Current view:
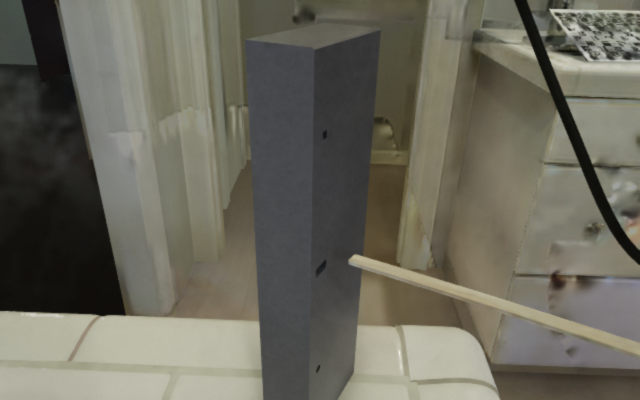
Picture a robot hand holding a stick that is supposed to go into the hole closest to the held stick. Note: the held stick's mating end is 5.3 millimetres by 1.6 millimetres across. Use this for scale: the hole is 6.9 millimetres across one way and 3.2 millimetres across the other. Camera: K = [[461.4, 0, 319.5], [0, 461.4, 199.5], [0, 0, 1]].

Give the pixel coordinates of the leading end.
(351, 258)
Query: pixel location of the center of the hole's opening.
(320, 268)
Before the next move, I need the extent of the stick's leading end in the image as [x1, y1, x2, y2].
[347, 253, 355, 264]
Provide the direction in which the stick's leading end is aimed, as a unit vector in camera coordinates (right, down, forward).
[-0.87, -0.25, 0.41]
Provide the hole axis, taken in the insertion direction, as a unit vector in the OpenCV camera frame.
[-0.88, -0.24, 0.41]
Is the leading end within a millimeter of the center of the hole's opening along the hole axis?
No
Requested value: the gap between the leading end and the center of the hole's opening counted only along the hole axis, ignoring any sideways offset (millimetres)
10.9
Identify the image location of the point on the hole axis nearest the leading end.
(352, 279)
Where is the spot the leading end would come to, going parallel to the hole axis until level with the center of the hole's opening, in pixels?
(318, 248)
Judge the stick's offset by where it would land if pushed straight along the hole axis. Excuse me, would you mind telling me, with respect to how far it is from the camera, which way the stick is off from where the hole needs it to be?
Too near the camera
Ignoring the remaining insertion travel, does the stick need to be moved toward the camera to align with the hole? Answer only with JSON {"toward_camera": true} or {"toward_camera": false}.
{"toward_camera": false}
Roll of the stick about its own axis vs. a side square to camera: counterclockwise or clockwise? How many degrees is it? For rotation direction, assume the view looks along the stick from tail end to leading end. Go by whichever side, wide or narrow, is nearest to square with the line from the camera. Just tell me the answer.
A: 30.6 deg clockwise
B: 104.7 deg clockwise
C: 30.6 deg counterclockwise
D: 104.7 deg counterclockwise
C
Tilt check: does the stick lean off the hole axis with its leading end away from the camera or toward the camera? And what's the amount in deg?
0.1 deg away
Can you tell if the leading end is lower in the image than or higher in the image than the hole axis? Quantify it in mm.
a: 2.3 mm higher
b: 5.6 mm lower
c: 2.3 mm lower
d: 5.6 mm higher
d
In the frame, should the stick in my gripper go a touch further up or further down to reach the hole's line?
down
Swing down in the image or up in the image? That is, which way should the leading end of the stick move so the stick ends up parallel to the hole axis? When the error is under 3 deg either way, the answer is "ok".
ok
